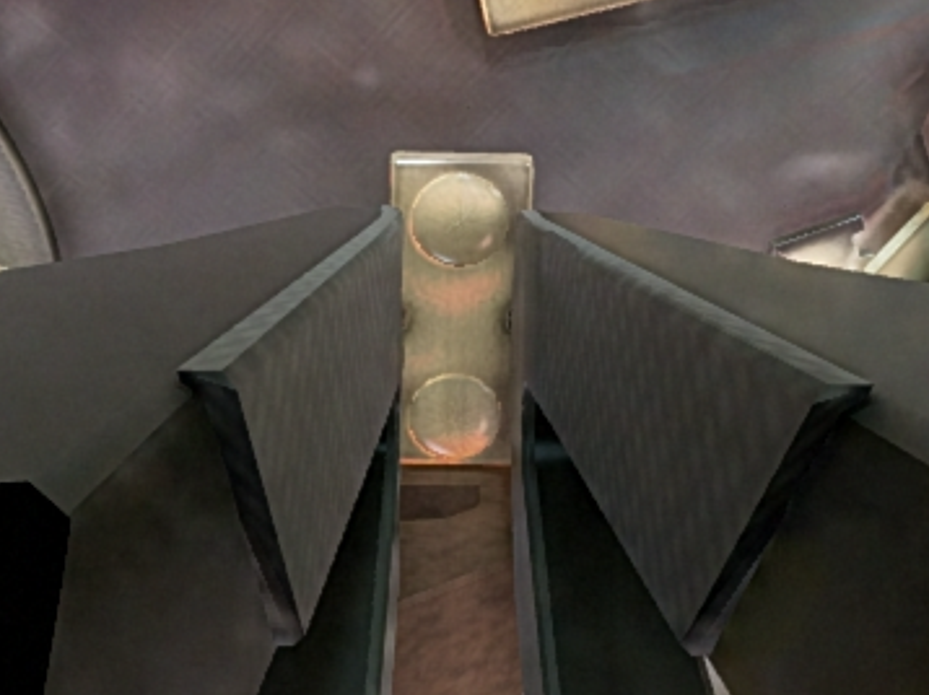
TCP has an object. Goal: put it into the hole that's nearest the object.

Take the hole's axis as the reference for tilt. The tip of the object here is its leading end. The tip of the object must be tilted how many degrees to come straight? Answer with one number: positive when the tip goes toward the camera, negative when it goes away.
-4°

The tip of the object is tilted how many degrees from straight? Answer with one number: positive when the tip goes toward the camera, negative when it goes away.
+4°

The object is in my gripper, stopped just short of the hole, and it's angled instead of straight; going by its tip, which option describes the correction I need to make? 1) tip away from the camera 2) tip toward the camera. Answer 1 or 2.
1

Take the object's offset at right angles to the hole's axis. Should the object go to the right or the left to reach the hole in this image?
The left

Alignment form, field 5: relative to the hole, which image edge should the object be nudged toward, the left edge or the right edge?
Left edge

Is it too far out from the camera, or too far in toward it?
Too far out from the camera, 3.4 mm.

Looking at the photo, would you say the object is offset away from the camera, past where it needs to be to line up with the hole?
Yes
